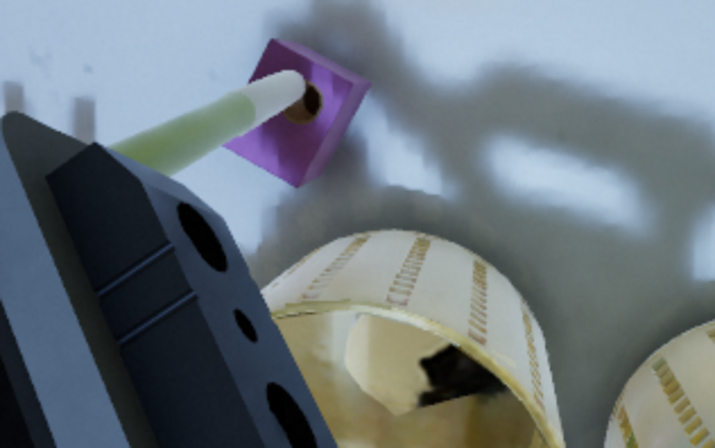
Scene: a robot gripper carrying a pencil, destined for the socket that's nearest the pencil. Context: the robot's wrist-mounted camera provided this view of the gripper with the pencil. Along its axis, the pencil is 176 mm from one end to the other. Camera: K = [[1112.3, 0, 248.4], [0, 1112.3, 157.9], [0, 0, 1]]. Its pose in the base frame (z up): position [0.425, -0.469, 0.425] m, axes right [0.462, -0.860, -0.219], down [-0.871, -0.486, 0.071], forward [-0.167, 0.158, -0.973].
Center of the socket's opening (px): (301, 101)
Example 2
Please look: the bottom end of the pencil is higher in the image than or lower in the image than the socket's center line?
Higher
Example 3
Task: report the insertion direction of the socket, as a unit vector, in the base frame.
[0.00, 0.00, -1.00]
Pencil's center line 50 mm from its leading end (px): (248, 107)
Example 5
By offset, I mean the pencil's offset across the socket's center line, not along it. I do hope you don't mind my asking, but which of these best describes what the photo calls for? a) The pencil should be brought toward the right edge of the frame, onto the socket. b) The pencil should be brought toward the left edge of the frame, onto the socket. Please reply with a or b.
a
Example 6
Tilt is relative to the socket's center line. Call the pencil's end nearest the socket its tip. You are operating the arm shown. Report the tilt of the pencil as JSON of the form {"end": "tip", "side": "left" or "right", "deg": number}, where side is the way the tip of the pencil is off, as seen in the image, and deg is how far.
{"end": "tip", "side": "left", "deg": 1.7}
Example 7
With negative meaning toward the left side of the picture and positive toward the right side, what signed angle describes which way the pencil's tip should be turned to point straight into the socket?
+1.7°
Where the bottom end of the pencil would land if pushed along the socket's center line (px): (296, 85)
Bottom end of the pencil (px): (290, 85)
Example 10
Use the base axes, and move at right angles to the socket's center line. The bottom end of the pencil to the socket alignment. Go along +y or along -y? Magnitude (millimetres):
-y, 2.8 mm
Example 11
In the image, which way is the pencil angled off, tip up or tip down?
Tip up
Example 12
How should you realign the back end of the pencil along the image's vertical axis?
Tilt it up
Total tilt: 4.5 degrees
